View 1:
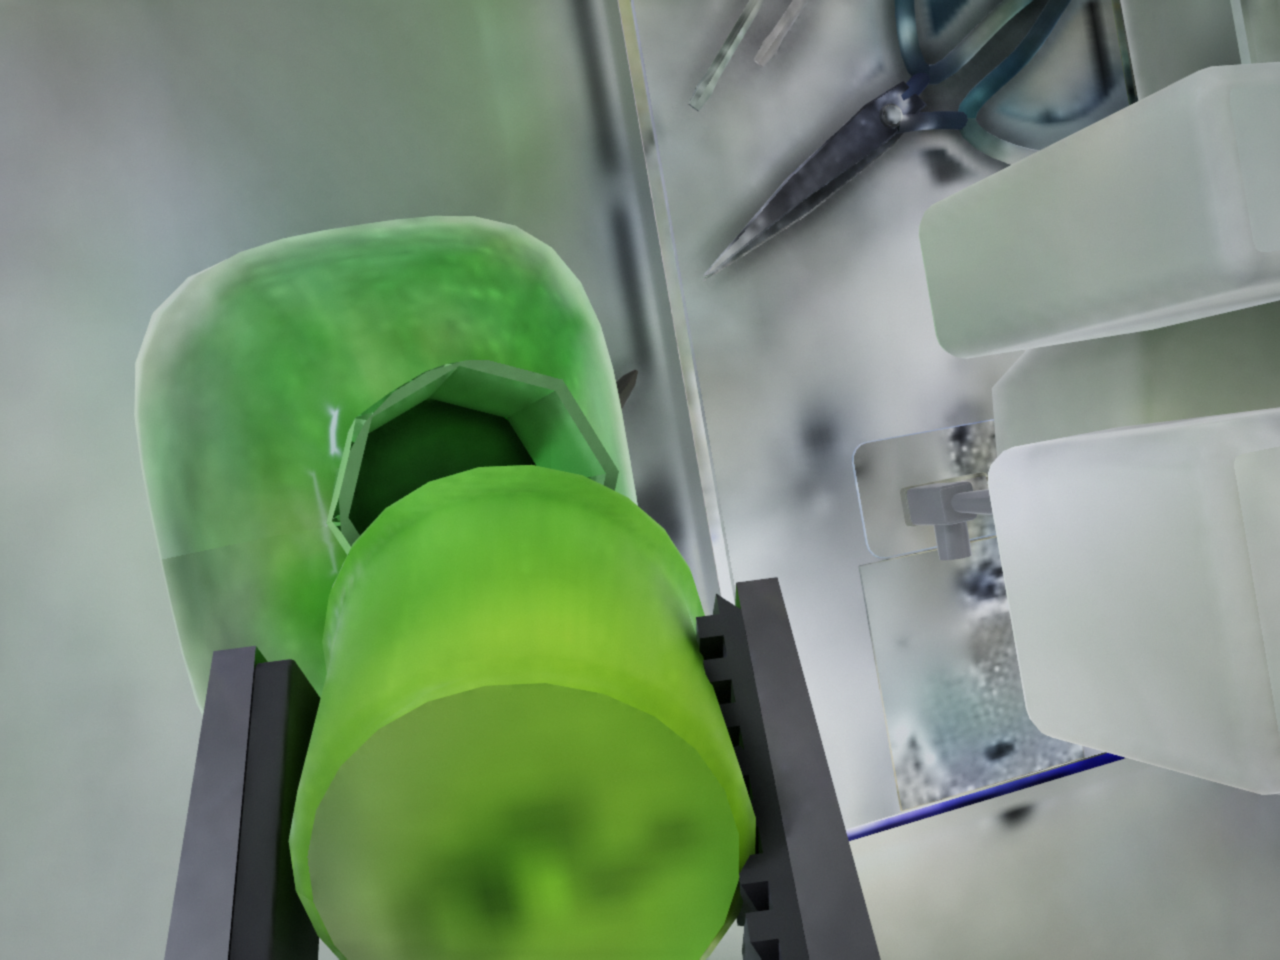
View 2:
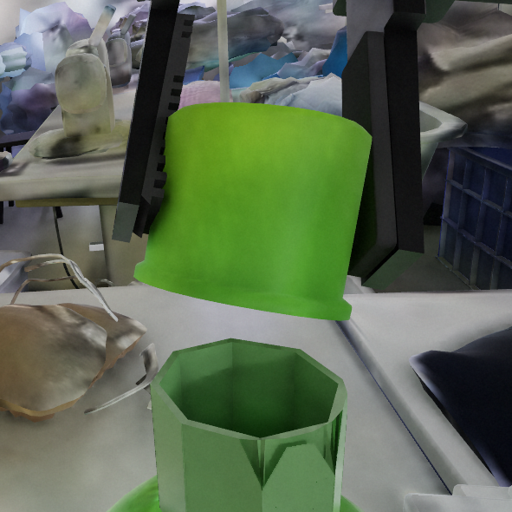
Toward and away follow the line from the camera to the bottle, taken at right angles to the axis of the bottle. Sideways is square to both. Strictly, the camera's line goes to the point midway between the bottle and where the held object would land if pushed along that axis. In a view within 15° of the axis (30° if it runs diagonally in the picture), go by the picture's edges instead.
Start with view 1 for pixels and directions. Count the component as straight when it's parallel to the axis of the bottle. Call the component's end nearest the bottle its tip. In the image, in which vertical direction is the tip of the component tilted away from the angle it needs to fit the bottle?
Up

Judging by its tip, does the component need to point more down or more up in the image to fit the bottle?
down

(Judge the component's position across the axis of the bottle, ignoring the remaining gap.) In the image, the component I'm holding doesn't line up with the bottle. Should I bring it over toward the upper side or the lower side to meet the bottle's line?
upper

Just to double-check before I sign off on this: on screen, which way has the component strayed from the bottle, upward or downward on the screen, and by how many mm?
Downward, 14.6 mm

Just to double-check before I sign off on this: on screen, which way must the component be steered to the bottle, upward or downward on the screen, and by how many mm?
Upward, 14.6 mm

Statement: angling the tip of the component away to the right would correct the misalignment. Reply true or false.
false

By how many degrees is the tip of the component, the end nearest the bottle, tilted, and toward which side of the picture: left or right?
13° to the right

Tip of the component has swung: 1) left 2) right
2

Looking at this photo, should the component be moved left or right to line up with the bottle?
It should be moved left.

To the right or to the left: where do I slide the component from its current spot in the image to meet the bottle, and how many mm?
To the left, 2.2 mm

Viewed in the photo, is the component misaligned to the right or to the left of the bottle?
Right
